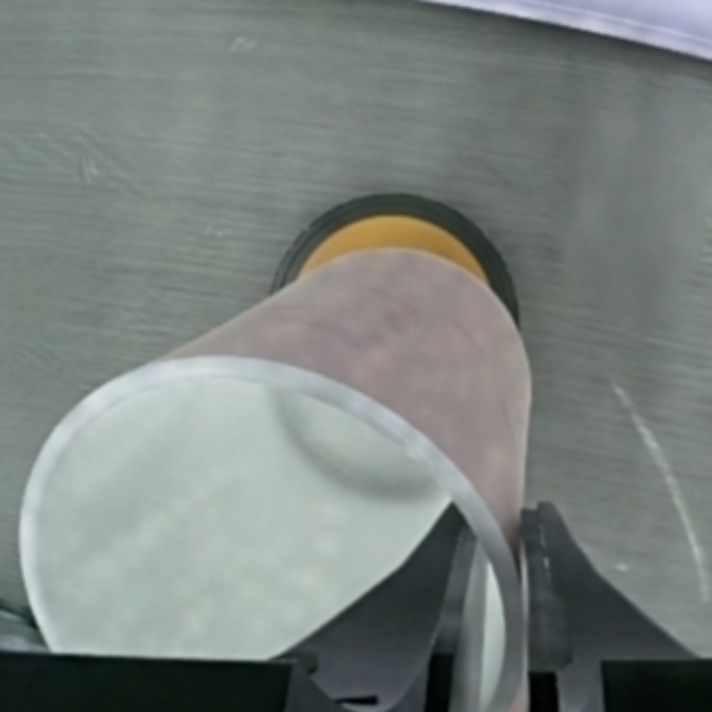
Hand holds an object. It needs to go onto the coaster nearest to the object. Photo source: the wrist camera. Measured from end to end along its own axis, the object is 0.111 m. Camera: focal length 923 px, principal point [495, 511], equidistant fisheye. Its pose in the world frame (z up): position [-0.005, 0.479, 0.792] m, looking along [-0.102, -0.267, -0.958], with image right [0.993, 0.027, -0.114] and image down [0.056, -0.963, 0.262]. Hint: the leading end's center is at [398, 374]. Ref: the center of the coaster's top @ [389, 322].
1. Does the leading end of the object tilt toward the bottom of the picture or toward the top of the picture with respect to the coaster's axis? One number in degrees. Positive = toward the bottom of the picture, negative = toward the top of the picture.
-12.9
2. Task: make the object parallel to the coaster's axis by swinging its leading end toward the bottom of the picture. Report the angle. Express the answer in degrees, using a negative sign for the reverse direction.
+12.9
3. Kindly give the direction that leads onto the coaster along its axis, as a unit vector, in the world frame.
[0.00, 0.00, -1.00]
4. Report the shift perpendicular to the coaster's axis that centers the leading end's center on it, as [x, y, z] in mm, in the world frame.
[-15.9, 9.3, 0.0]
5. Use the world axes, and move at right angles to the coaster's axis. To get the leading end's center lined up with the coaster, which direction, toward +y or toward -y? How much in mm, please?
+y, 9.3 mm
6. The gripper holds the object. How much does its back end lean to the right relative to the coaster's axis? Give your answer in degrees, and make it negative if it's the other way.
0.0
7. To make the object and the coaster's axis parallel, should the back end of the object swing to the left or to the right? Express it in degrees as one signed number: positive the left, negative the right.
0.0
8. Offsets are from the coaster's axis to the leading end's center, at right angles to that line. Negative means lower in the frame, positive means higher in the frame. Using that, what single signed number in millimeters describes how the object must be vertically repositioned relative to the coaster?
+9.7 mm
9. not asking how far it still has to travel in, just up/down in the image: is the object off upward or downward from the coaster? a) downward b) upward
a
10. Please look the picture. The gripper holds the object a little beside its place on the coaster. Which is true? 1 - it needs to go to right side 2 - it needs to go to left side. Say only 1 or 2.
2
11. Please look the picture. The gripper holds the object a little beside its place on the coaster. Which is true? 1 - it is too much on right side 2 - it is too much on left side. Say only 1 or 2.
1
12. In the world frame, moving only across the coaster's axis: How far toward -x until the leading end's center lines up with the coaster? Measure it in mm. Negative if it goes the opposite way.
+15.9
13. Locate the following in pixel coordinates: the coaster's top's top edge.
[388, 191]
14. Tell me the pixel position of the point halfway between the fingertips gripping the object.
[503, 492]
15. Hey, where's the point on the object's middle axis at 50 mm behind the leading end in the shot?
[348, 455]
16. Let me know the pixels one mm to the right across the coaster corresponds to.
3.0
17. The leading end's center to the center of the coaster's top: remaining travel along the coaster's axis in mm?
Unclear from nearly end-on: about 36 to 67 mm. A side view would settle it.
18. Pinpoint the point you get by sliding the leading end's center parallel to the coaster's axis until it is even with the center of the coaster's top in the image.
[437, 352]
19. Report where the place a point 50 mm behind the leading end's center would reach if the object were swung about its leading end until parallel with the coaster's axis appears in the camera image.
[345, 403]
